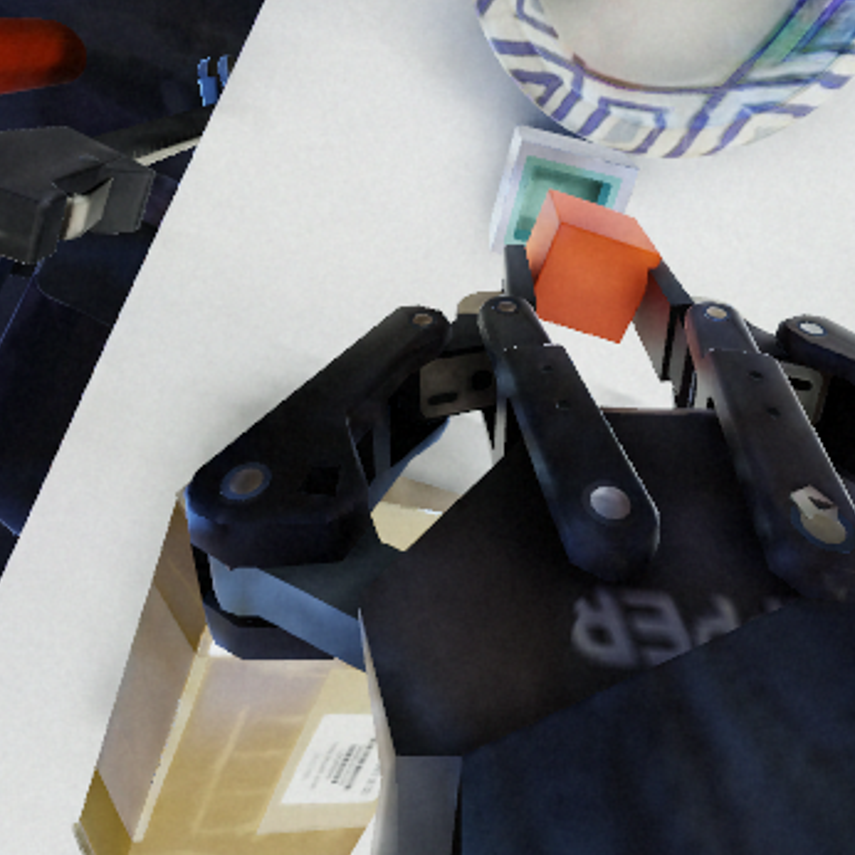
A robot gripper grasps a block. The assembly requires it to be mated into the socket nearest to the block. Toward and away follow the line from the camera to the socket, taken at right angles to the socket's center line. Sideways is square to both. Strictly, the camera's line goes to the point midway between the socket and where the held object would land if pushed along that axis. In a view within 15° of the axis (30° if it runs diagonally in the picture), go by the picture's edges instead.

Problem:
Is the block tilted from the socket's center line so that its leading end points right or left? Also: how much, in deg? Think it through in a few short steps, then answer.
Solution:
Leading end at (575, 243)
20 mm back along its center line: (585, 269)
If it were straight, that would be at (585, 269)
The difference has a component of 0.2 px left
At about 3.47 px/mm, that's 0.2 / 3.47 = 0.1 mm
Its tail end leans asin(0.1 / 20) = 0° that way
=> 0°
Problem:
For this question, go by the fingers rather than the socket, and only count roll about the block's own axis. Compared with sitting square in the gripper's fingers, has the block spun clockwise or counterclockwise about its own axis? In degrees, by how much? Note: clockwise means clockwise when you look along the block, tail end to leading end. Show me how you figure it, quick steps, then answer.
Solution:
Across its leading end, its midline runs from (532, 228) to (617, 257)
Square in the fingers, that would run from (529, 241) to (621, 244)
So it's rolled about 17° clockwise
=> Clockwise, 17°
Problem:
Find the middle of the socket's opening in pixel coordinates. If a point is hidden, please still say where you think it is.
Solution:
(561, 211)
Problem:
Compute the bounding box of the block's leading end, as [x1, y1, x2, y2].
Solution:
[516, 187, 636, 294]
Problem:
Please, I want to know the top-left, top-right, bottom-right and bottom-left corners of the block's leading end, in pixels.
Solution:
(549, 187), (636, 217), (600, 294), (516, 268)
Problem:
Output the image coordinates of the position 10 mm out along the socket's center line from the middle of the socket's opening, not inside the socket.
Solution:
(565, 220)
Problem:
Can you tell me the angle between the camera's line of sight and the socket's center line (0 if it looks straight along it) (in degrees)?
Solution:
20°
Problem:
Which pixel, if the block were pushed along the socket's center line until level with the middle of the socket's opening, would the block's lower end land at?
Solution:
(563, 211)
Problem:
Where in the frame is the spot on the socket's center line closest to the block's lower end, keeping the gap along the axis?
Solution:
(573, 243)
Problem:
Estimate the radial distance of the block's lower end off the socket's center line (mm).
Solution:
0.6 mm
